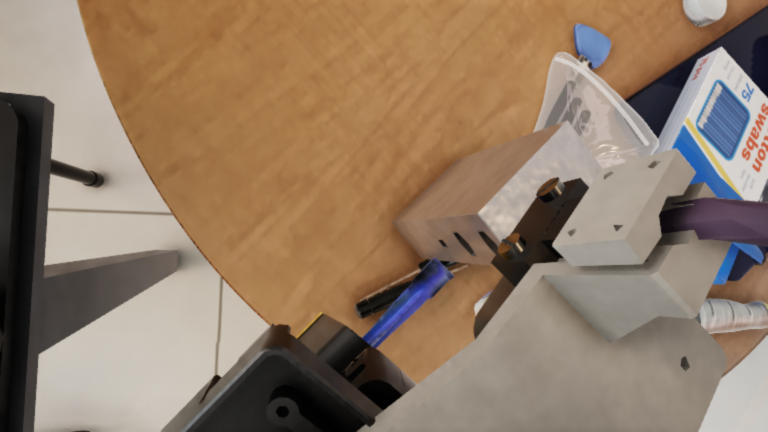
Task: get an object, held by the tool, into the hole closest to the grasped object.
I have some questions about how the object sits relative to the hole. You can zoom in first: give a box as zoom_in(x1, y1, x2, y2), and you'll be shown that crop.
zoom_in(350, 200, 490, 340)
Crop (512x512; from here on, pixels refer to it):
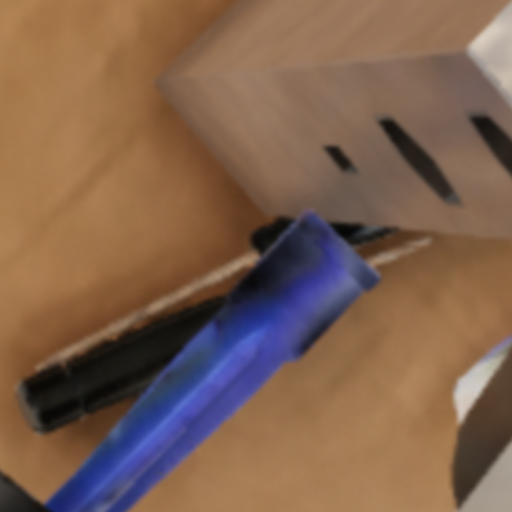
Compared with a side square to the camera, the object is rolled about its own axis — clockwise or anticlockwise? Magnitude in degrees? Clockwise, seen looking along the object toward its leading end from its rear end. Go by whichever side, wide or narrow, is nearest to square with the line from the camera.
19 degrees clockwise
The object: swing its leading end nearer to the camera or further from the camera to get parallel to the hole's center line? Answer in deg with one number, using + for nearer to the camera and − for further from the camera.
-17
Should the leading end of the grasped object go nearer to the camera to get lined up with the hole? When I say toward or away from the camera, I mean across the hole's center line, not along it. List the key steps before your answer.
Leading end at [346, 242], hole at [420, 161]
Gap along the axis ≈ 13.9 mm
Pushed straight in, it lands at [426, 158]
Its miss has a component of 6.0 px nearer to the camera
Scale that way ≈ 3.04 px/mm
Offset = 6.0 / 3.04 = 2.0 mm
=> no
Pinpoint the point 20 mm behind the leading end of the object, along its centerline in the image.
[222, 369]
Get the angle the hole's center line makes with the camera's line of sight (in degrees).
70
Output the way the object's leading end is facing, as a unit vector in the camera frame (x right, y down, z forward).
[0.70, -0.72, -0.02]
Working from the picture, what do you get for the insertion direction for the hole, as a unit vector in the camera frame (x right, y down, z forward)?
[0.70, -0.66, 0.27]
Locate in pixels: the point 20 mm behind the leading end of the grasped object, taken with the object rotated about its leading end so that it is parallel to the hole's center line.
[225, 369]
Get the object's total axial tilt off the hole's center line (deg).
17
